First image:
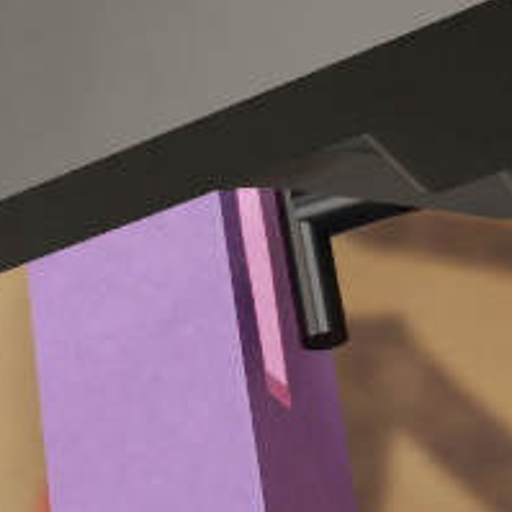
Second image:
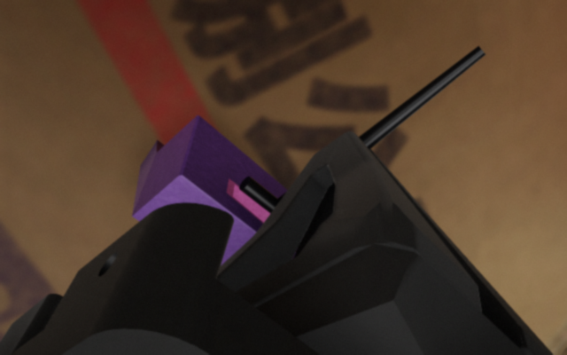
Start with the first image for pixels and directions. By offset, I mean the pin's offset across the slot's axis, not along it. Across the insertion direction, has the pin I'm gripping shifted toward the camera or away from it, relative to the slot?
It has shifted toward the camera.

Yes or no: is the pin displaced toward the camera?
Yes

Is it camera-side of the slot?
Yes.

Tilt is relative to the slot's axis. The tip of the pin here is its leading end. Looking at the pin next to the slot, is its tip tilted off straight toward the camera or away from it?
Its tip is tilted off toward the camera.

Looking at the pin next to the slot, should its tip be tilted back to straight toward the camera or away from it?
Its tip should be tilted back away from the camera.

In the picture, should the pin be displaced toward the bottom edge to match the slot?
Yes

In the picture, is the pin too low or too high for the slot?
It's too high in the picture.
